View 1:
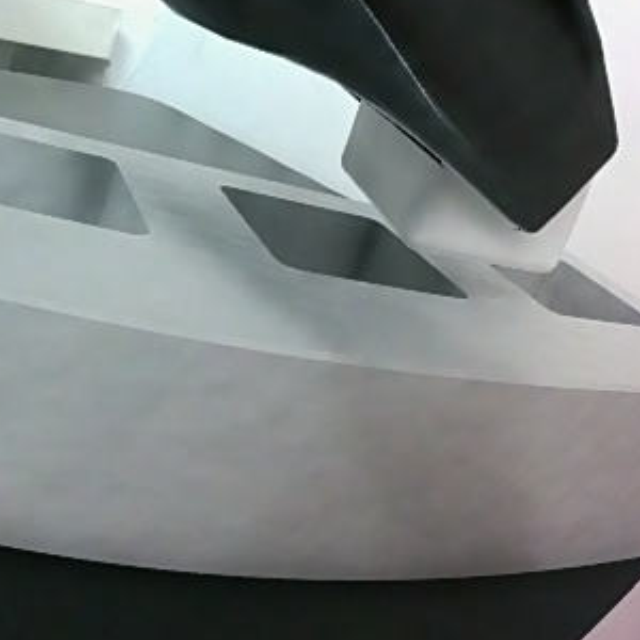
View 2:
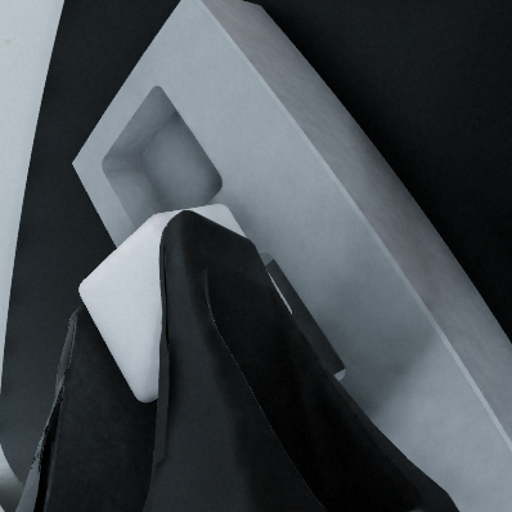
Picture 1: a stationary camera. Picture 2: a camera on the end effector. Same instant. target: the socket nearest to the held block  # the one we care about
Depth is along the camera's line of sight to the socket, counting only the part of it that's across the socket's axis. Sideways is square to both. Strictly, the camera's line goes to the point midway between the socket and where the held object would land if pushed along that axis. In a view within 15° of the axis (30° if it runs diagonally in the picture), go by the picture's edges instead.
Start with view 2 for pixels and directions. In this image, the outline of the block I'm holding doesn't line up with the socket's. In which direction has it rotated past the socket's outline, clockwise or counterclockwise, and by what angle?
Clockwise, 1.8°.

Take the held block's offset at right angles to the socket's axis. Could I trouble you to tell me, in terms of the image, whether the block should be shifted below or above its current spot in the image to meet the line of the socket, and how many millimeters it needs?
Below, 17 mm

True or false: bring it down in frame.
True

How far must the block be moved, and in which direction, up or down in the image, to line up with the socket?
17 mm down

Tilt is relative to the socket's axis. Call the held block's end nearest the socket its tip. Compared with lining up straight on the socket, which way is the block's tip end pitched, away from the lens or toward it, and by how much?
Away from the lens, 6.3°
